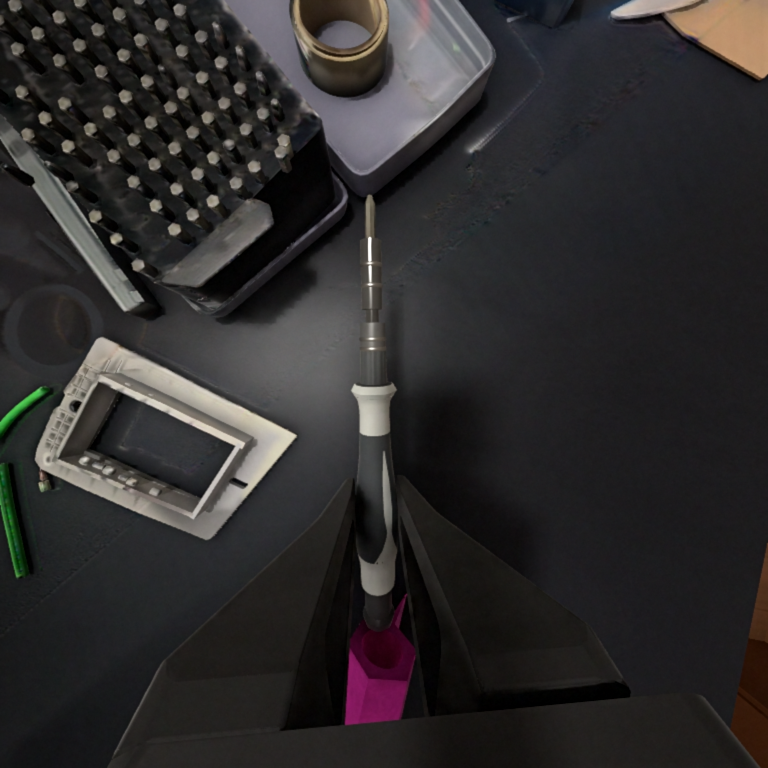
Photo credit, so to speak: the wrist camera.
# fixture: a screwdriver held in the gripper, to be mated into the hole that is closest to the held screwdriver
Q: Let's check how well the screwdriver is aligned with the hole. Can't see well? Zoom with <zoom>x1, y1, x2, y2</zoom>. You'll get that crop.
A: <zoom>260, 500, 470, 710</zoom>
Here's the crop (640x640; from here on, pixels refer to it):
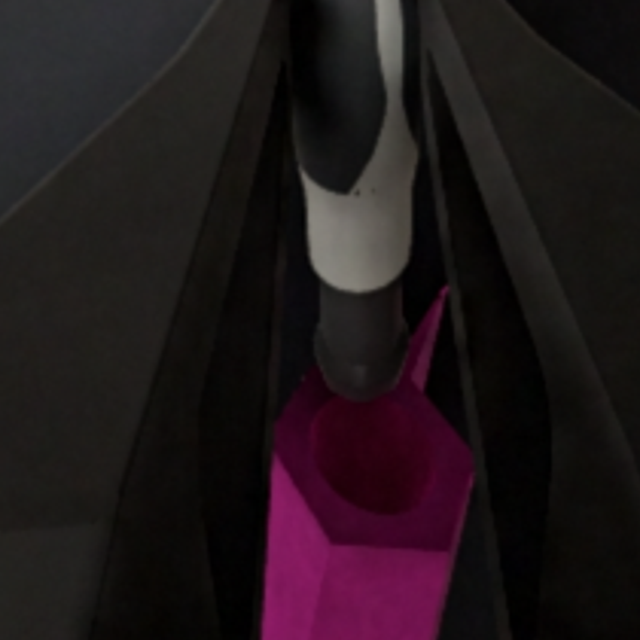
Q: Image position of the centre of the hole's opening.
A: [373, 448]
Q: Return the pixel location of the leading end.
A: [362, 357]
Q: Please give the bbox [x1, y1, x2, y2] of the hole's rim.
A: [310, 392, 436, 514]
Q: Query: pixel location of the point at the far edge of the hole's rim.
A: [384, 397]
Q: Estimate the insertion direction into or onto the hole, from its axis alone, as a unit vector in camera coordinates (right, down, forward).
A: [-0.23, 0.97, -0.02]
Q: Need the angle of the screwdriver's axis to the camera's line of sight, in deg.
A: 39 degrees
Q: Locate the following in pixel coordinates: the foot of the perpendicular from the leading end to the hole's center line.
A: [383, 405]
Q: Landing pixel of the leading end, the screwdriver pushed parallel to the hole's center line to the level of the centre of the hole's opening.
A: [353, 397]
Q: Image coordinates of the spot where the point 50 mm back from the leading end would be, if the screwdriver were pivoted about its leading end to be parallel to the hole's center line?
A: [443, 7]
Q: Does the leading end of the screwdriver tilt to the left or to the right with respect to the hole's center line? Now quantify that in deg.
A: right, 11 degrees
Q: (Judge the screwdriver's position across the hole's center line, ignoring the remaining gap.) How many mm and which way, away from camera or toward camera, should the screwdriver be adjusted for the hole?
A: 6.4 mm toward the camera.
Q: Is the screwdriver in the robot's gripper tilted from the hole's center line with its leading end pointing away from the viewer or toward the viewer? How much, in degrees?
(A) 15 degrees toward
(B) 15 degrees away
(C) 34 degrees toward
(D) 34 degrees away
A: B
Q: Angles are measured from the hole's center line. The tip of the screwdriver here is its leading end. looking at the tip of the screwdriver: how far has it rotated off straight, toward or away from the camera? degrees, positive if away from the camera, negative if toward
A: +15°
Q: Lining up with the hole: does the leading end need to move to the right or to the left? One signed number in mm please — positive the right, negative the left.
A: 4.2
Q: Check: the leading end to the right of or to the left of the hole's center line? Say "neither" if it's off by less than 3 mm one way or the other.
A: left
